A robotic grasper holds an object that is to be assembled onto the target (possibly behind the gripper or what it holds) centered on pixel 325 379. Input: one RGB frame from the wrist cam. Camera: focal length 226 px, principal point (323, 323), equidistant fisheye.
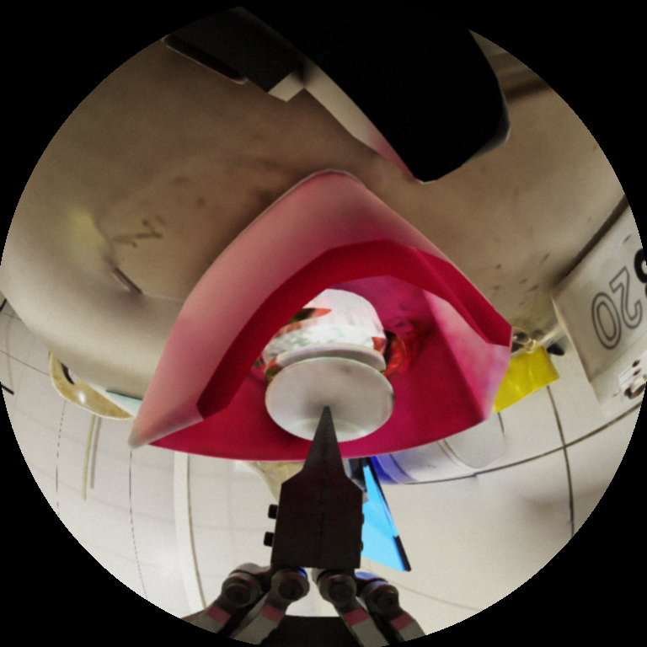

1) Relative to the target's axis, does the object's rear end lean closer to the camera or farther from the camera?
Closer
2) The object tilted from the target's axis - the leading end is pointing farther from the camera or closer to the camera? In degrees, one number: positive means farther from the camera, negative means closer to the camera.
25
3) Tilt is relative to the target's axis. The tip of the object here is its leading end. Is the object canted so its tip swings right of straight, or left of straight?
Right
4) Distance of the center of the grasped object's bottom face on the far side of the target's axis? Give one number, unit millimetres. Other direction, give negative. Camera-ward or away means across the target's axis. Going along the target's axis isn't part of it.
-1
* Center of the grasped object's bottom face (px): (329, 406)
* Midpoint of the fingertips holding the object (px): (326, 399)
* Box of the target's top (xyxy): [264, 350, 386, 397]
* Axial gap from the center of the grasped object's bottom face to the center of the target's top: 12 mm
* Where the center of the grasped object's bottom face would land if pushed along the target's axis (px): (327, 379)
